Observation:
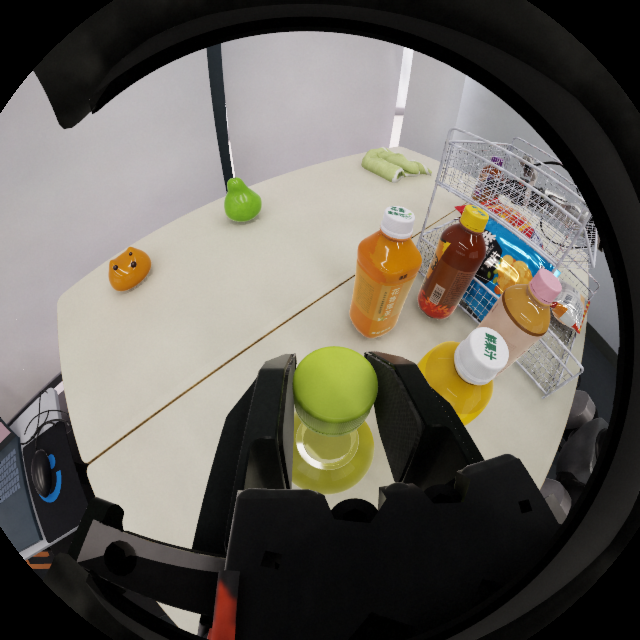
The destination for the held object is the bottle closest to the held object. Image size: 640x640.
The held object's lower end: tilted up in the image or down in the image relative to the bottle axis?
Down
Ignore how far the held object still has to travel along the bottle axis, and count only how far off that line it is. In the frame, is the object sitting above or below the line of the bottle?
Above
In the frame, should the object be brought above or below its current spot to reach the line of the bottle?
Below
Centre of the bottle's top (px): (329, 433)
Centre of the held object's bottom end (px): (332, 401)
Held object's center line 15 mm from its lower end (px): (335, 384)
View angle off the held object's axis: 22°
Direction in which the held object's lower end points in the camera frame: [-0.02, 0.64, 0.77]
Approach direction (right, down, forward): [-0.01, 0.59, 0.81]
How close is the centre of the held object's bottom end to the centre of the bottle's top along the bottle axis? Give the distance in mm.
Hard to tell from nearly end-on: roughly 10 to 23 mm. A look from the side would help.
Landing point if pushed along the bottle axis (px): (330, 413)
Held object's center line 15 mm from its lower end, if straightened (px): (334, 387)
